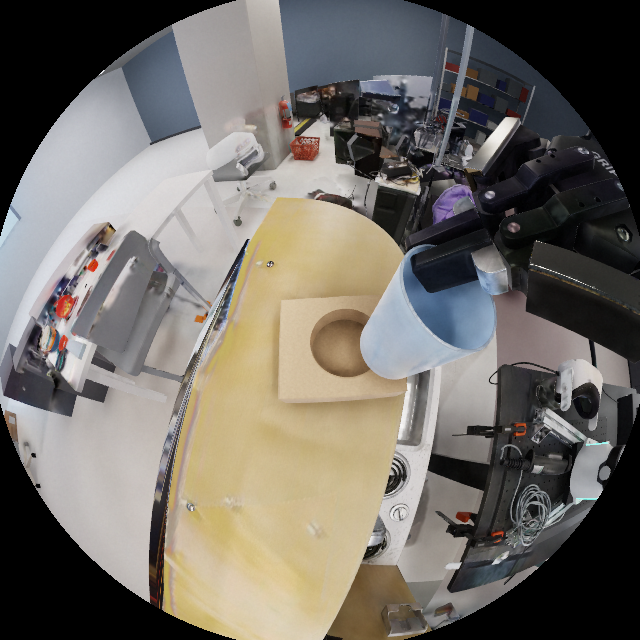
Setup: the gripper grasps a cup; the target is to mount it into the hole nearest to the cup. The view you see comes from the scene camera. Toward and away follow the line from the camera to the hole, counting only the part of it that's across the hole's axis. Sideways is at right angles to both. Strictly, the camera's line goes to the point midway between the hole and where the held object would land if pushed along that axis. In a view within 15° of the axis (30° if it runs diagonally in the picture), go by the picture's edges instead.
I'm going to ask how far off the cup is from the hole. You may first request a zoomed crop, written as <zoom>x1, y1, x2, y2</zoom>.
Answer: <zoom>280, 220, 550, 490</zoom>
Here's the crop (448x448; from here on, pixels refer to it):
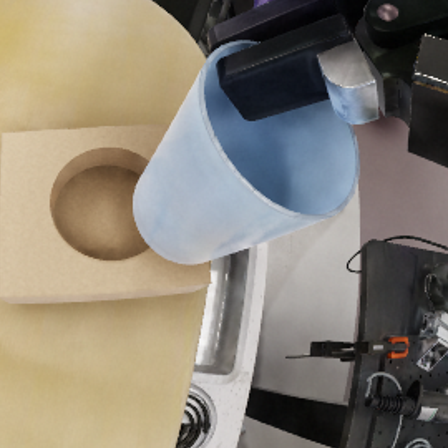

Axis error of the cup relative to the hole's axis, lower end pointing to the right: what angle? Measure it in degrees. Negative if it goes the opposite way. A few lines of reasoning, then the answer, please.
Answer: Lower end at (184, 210)
50 mm back along its center line: (257, 148)
If it were straight, that would be at (229, 144)
The difference has a component of 29.3 px to the right
At about 3.71 px/mm, that's 29.3 / 3.71 = 7.9 mm
Its upper end leans asin(7.9 / 50) = 9° that way, so its lower end points to the left
=> -9

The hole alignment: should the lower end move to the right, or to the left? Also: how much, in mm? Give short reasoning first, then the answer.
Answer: Lower end at (184, 210), hole at (110, 200)
Gap along the axis ≈ 4.0 mm
Pushed straight in, it lands at (182, 213)
Its miss has a component of 70.8 px to the right
Scale that way ≈ 2.61 px/mm
Offset = 70.8 / 2.61 = 27.1 mm
=> 27.1 mm left

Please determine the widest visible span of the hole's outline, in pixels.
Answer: 121

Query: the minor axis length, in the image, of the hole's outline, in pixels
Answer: 113

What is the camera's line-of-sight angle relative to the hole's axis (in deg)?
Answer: 21

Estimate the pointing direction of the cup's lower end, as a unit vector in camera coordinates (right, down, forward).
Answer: [-0.12, 0.42, 0.90]

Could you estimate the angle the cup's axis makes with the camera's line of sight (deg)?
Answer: 31
